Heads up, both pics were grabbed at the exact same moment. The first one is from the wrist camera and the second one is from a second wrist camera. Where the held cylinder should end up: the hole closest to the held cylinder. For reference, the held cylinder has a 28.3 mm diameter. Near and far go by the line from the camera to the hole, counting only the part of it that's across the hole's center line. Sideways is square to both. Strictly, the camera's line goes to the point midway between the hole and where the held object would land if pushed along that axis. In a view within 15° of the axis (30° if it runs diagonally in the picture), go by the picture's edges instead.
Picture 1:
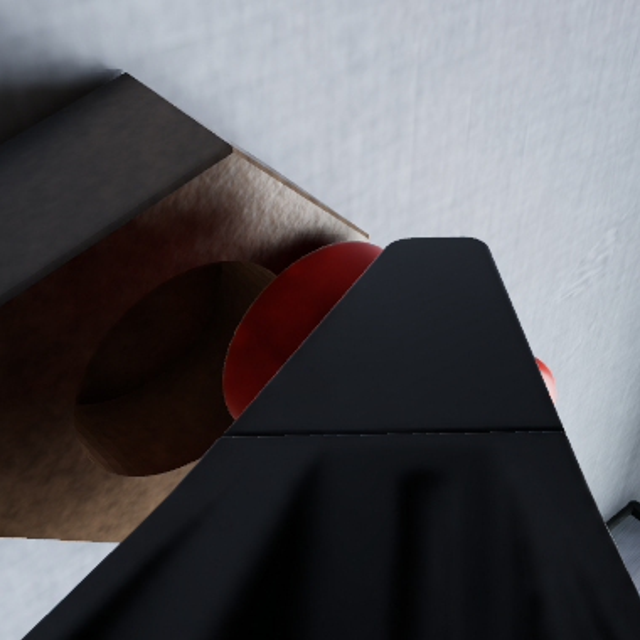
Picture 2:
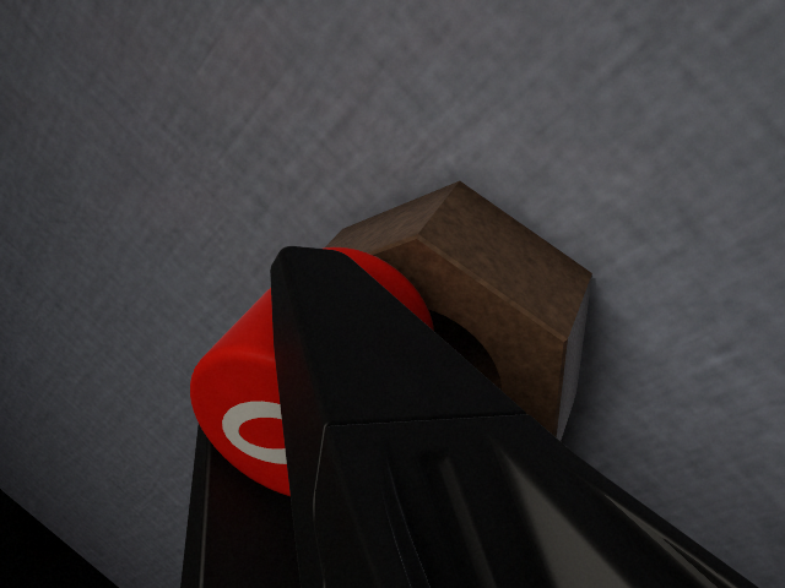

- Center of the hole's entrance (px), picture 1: [194, 372]
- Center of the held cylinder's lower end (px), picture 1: [312, 335]
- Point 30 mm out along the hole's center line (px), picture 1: [364, 529]
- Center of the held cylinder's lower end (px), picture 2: [358, 316]
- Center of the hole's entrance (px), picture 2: [420, 374]
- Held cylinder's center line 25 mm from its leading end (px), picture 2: [285, 412]
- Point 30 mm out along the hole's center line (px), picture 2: [345, 500]
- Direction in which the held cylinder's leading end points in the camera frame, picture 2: [0.39, -0.54, 0.75]
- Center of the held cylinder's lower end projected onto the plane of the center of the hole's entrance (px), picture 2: [365, 308]
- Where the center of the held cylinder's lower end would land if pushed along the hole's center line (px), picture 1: [300, 325]
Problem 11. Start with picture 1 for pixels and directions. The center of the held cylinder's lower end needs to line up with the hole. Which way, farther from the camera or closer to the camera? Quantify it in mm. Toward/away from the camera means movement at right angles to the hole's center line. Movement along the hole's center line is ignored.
Closer, 9.5 mm
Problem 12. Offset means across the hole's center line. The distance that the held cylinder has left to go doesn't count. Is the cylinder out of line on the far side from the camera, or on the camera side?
On the far side from the camera, 9.5 mm.
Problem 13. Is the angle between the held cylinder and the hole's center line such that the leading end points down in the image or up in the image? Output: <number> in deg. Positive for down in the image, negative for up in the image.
-1
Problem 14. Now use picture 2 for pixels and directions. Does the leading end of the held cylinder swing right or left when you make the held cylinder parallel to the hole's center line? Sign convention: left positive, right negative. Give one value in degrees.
-1
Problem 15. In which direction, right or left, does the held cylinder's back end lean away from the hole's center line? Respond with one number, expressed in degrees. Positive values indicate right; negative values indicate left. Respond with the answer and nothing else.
1
